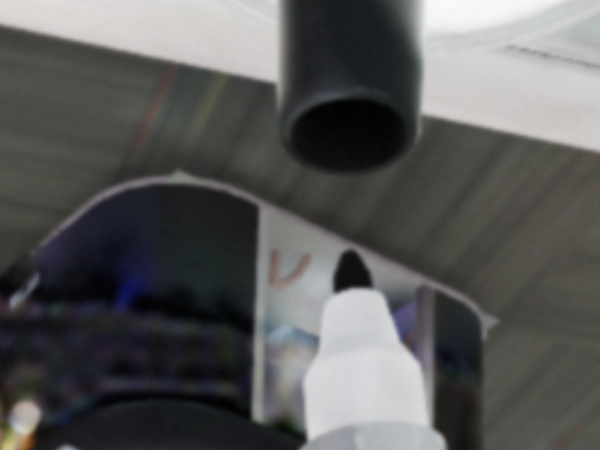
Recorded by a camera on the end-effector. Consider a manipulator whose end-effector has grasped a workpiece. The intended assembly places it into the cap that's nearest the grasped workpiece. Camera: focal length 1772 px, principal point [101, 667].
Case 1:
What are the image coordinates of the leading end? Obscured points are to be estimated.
[349, 251]
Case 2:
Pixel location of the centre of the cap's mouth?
[348, 135]
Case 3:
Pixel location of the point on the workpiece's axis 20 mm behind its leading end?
[366, 418]
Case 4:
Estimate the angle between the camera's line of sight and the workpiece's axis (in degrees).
59°
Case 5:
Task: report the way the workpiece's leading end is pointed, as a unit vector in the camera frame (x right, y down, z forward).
[-0.05, -0.95, 0.32]
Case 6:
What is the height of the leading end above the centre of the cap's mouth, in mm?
19 mm
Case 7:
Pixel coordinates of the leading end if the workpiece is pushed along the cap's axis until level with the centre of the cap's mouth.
[351, 108]
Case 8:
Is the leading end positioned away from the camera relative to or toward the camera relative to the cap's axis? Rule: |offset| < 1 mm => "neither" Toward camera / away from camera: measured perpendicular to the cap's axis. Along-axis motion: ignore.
Toward
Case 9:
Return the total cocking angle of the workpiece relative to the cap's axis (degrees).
6°
